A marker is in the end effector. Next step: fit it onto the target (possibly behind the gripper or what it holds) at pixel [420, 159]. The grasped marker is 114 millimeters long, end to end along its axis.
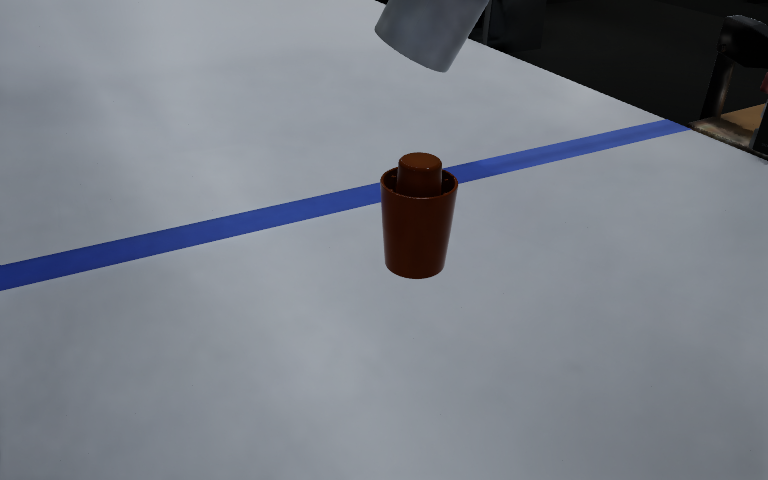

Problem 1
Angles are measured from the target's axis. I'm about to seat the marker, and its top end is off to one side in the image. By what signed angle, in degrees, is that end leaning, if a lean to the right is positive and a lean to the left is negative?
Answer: 27°

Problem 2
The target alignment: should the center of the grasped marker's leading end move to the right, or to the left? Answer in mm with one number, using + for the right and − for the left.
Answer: 3

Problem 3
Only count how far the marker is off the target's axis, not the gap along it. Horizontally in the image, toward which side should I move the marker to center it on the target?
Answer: The right.

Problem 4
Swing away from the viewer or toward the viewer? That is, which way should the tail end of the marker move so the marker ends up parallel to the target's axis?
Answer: toward

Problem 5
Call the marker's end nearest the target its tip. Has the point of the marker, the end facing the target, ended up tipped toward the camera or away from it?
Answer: Toward the camera

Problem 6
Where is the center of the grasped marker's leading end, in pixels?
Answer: (410, 50)

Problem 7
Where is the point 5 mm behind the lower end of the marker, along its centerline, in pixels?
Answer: (422, 28)

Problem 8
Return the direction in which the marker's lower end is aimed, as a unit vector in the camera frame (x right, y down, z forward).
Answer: [-0.48, 0.77, 0.43]

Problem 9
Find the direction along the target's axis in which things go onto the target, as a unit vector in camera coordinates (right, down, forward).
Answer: [-0.02, 0.86, 0.51]

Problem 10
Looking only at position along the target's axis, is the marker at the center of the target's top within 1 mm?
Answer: no

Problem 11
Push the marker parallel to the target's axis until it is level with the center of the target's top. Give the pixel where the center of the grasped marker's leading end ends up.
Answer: (406, 161)
